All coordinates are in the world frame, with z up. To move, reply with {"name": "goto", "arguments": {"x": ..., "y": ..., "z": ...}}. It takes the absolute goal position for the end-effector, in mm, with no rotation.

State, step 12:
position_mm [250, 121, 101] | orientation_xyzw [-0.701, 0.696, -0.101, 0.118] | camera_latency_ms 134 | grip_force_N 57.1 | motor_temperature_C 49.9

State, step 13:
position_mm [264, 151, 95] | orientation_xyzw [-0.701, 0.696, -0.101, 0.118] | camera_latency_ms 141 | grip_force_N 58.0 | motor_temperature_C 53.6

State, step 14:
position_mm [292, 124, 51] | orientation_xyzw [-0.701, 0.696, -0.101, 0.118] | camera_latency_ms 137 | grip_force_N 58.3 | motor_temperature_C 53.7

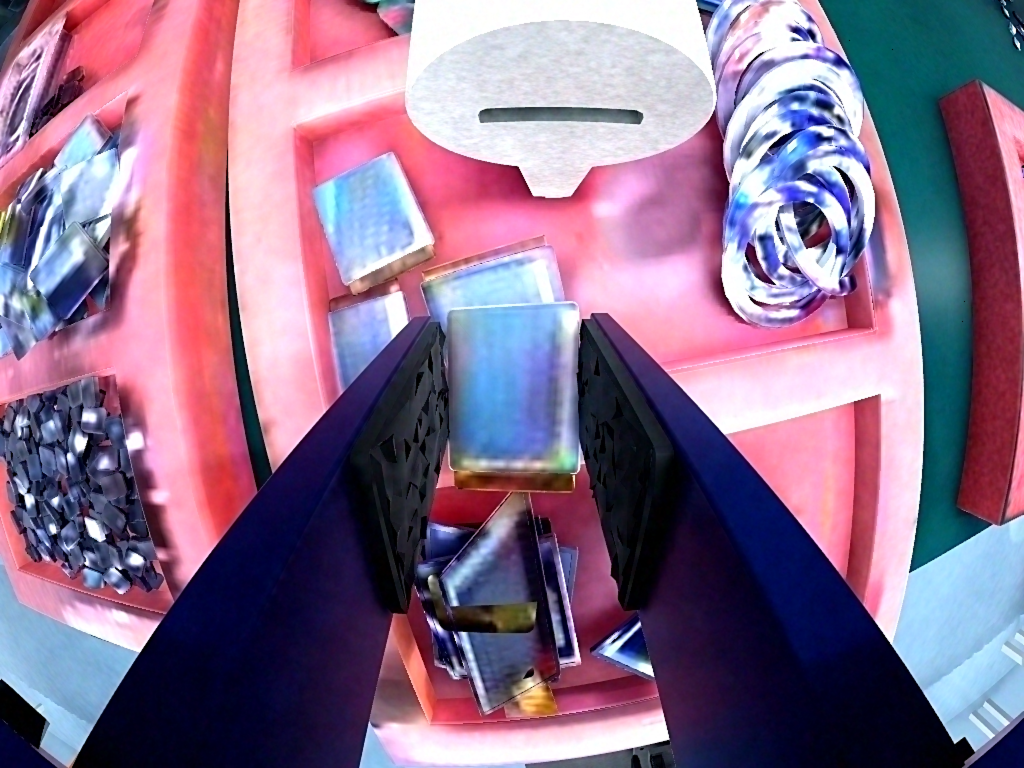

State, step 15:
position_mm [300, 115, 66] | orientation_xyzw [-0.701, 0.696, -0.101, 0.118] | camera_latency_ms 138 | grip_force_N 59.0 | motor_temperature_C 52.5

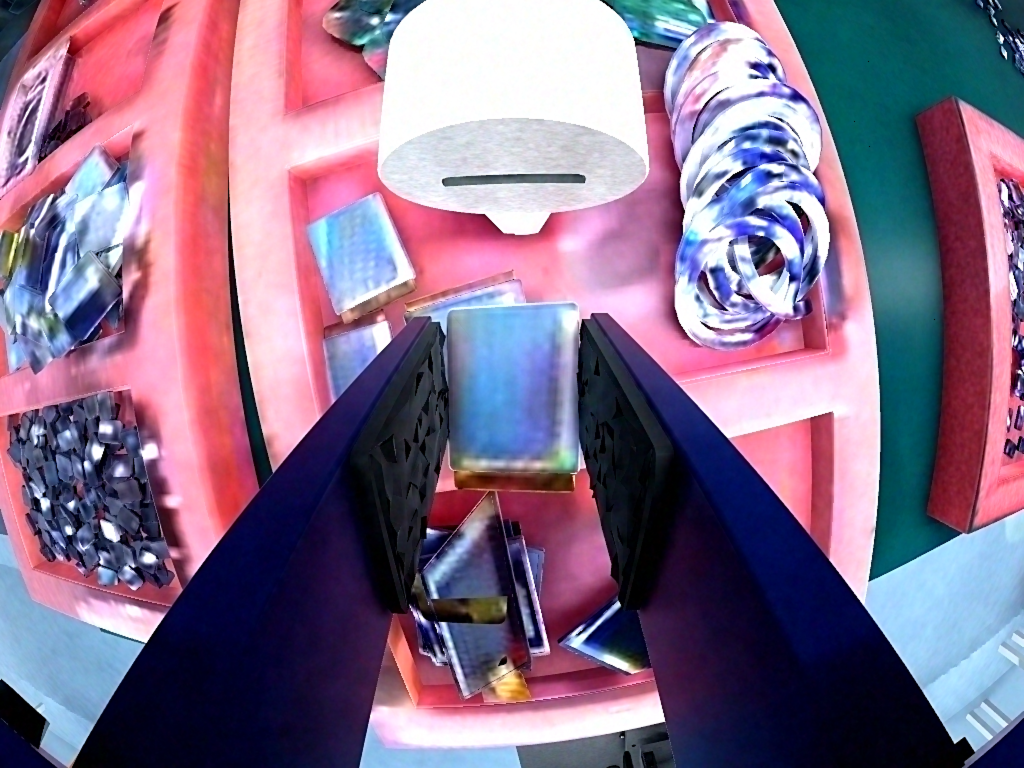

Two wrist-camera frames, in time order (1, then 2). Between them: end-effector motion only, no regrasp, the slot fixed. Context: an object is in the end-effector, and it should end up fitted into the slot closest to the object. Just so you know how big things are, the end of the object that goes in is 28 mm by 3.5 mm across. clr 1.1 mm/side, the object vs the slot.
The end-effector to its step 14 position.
{"name": "goto", "arguments": {"x": 292, "y": 124, "z": 51}}
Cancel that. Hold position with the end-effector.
{"name": "goto", "arguments": {"x": 300, "y": 115, "z": 66}}
